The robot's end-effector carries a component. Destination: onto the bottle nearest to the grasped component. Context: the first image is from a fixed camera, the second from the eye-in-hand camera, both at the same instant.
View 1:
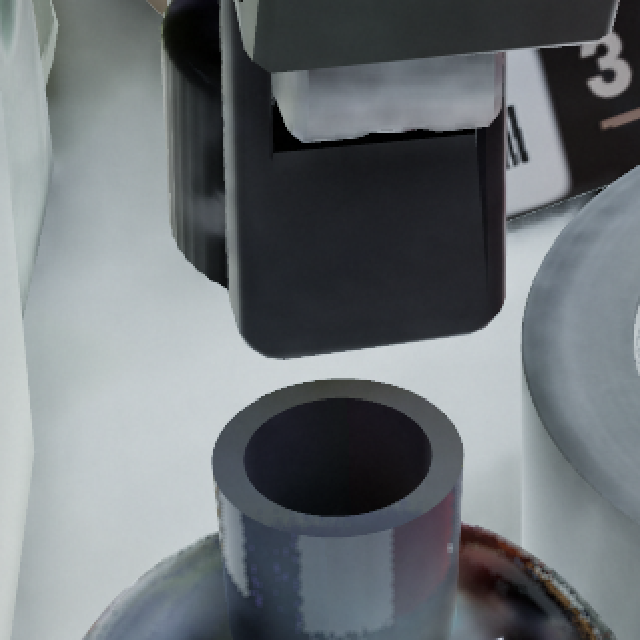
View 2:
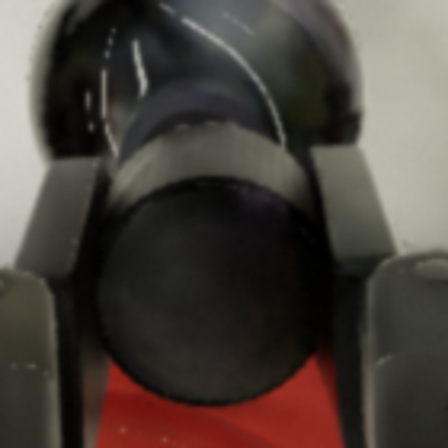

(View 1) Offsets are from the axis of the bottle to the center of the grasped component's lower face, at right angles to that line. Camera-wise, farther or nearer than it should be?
Farther
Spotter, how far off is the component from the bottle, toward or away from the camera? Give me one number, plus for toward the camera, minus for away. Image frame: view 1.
-2 mm
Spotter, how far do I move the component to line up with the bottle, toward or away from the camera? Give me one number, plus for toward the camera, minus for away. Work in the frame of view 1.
+2 mm
